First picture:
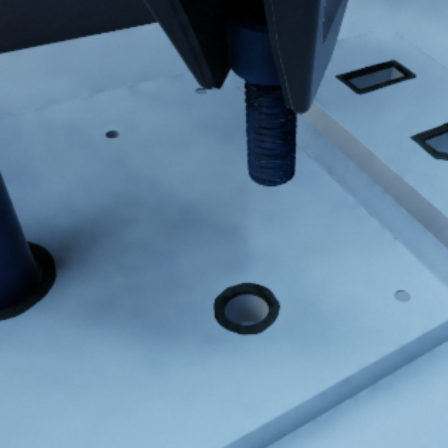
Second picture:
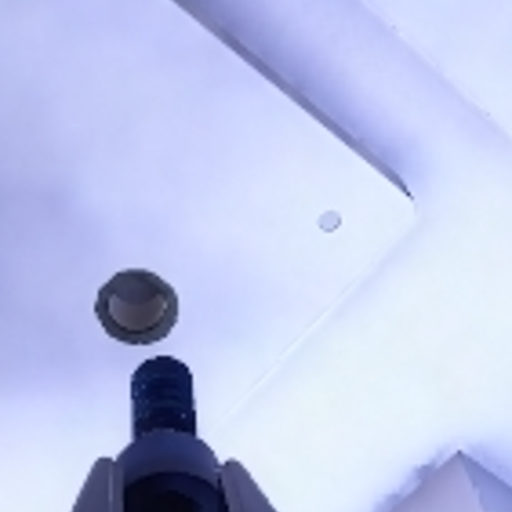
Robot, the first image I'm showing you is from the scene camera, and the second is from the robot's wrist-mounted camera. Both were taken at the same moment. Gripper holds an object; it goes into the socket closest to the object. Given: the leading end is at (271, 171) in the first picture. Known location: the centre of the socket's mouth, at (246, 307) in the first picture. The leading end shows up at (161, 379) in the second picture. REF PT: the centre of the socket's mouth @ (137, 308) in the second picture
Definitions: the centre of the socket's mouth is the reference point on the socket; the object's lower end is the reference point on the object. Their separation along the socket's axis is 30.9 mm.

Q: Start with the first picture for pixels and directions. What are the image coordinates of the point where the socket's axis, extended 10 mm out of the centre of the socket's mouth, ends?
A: (245, 273)
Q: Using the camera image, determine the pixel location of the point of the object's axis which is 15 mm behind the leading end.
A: (271, 94)
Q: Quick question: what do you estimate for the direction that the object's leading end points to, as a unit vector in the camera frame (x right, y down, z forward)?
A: [-0.10, 0.68, 0.73]
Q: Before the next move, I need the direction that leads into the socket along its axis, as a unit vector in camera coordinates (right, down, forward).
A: [-0.11, 0.69, 0.72]
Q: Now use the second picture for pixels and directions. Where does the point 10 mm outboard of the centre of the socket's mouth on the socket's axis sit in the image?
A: (138, 340)
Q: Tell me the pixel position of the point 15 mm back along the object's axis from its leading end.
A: (165, 447)
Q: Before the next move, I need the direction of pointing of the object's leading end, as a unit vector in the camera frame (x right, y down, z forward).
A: [-0.05, -0.59, 0.81]
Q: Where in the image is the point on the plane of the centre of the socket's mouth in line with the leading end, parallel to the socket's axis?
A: (155, 274)
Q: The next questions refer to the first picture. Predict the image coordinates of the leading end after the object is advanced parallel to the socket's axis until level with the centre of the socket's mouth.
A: (270, 291)
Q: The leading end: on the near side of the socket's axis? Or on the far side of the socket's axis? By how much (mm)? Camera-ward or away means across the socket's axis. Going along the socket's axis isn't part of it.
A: 4 mm to the far side
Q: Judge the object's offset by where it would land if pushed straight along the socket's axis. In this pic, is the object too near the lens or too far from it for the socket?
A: Too far
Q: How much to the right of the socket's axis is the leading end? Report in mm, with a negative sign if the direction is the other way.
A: 5
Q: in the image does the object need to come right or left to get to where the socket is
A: left
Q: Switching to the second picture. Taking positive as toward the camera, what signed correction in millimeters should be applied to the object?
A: -6 mm
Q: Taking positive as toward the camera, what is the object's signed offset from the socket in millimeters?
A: +6 mm
